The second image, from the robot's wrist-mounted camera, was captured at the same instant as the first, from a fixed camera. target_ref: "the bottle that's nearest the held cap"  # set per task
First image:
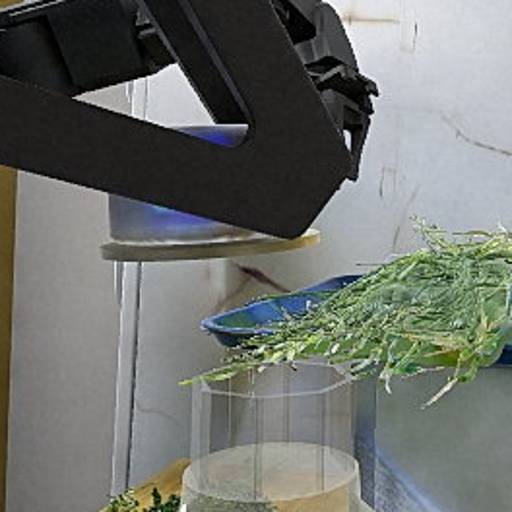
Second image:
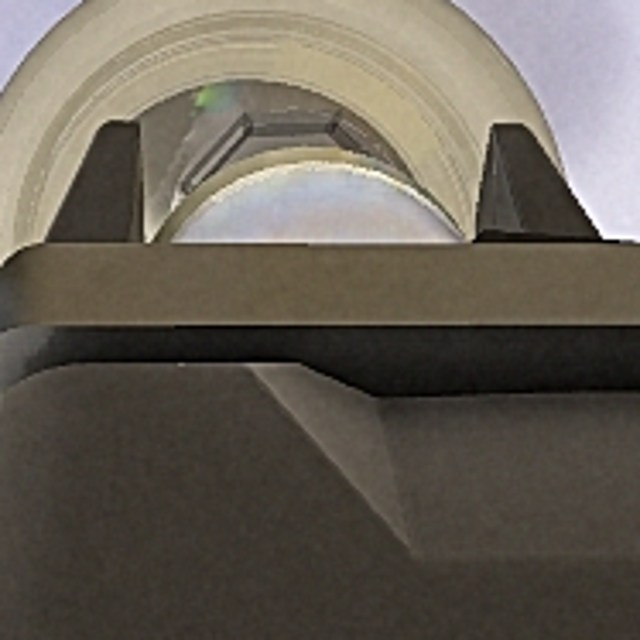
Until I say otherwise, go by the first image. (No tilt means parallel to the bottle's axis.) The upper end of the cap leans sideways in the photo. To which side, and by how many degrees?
Left, 3.7°
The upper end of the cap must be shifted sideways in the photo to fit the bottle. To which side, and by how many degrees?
Right, 3.7°
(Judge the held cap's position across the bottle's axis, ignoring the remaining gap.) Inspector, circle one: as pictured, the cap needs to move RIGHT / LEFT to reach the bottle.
Right
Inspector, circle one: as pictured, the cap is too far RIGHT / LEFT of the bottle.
Left
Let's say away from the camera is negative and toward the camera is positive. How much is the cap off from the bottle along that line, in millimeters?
+1.6 mm
